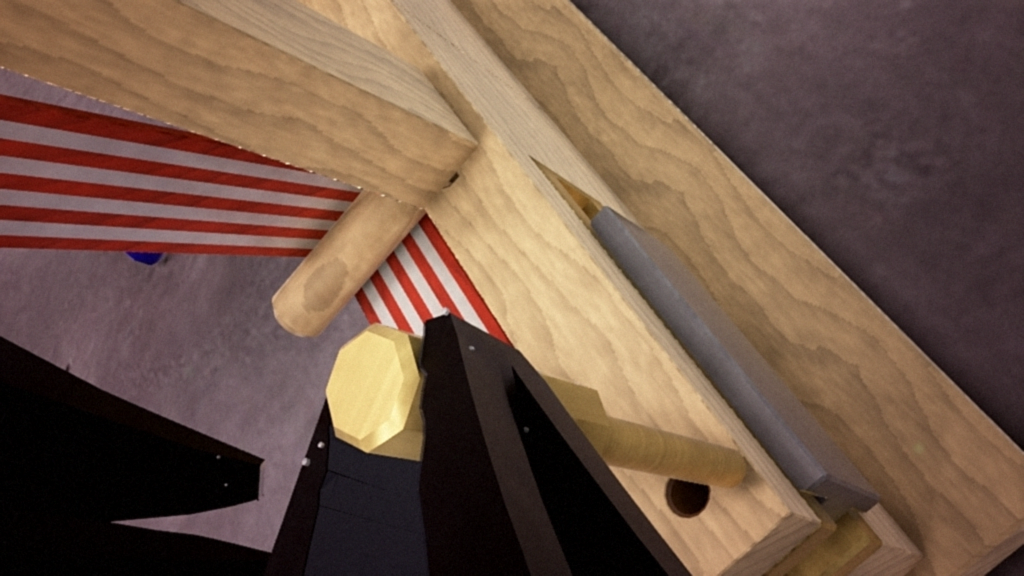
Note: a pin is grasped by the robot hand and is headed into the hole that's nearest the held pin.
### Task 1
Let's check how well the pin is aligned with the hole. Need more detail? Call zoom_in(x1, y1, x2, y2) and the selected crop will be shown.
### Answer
zoom_in(620, 346, 850, 576)
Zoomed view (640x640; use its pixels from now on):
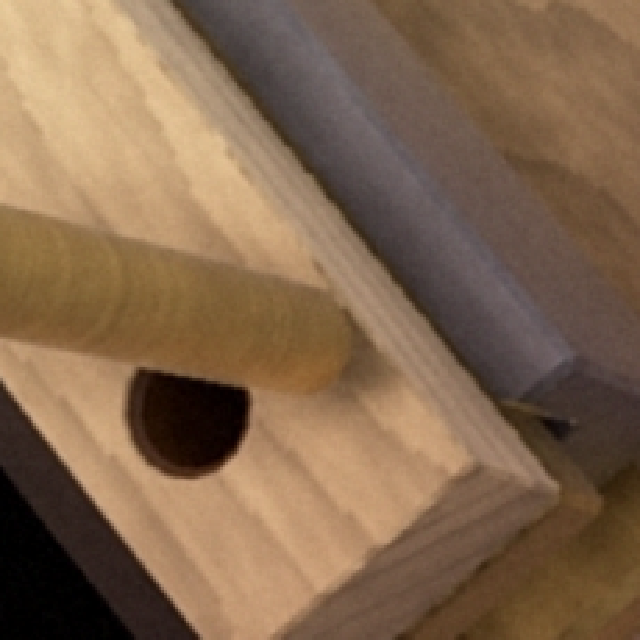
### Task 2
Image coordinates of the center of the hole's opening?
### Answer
[186, 407]
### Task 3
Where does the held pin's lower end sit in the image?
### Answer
[310, 342]
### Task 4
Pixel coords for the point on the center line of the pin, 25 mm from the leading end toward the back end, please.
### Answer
[69, 287]
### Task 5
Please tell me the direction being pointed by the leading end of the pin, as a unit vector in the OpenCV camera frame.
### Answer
[0.61, 0.24, 0.75]
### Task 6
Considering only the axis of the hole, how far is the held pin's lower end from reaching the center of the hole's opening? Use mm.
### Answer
1.7 mm
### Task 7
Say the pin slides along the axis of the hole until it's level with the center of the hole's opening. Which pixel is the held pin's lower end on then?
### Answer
[324, 348]
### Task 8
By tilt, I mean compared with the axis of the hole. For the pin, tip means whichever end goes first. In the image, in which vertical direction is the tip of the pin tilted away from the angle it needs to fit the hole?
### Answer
Up
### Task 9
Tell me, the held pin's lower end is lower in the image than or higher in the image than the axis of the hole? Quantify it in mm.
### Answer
higher, 5.5 mm
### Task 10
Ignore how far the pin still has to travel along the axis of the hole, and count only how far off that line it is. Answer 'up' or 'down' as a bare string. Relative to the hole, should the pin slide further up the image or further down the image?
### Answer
down
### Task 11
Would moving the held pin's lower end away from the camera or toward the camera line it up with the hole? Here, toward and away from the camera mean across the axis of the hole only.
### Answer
away
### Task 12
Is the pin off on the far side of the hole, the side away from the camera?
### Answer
No
